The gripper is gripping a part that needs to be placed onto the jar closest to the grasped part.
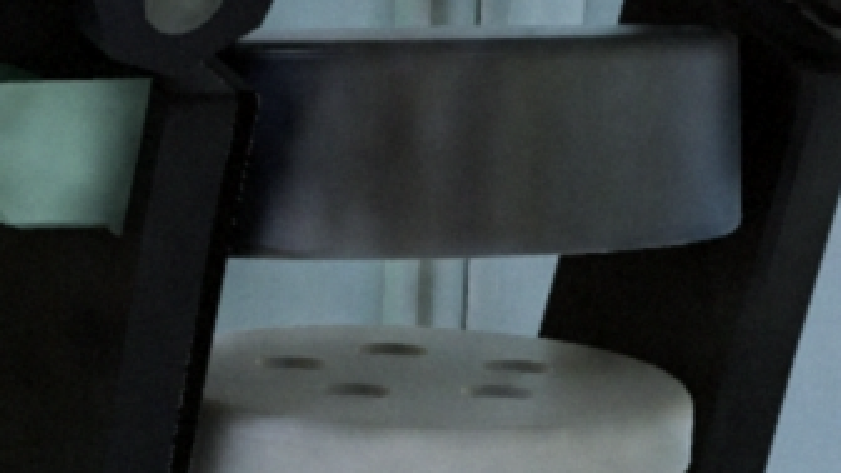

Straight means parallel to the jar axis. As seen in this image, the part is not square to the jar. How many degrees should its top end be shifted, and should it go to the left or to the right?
3.6 degrees, to the right

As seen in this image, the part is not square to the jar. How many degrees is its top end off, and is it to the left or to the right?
3.6 degrees, to the left

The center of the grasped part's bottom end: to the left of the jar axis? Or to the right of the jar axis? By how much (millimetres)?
Right, 1 mm

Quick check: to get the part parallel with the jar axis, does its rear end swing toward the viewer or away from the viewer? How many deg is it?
Toward, 4.9 deg

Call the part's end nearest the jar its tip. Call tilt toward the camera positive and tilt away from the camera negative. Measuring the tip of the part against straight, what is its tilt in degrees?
+4.9°

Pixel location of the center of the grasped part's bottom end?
[424, 235]

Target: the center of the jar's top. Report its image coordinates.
[411, 371]

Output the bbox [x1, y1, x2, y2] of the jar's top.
[128, 320, 693, 430]

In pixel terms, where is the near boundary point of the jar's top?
[408, 430]

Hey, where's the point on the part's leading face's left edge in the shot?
[105, 242]

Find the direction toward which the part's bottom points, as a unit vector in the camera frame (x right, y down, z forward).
[0.02, 0.99, 0.11]

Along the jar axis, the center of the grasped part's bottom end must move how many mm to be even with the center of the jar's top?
10 mm

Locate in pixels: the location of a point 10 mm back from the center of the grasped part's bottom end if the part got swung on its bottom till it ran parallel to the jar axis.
[430, 91]

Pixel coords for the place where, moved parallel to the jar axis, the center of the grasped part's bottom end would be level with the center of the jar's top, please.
[419, 371]

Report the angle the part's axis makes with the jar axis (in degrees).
6.1 deg
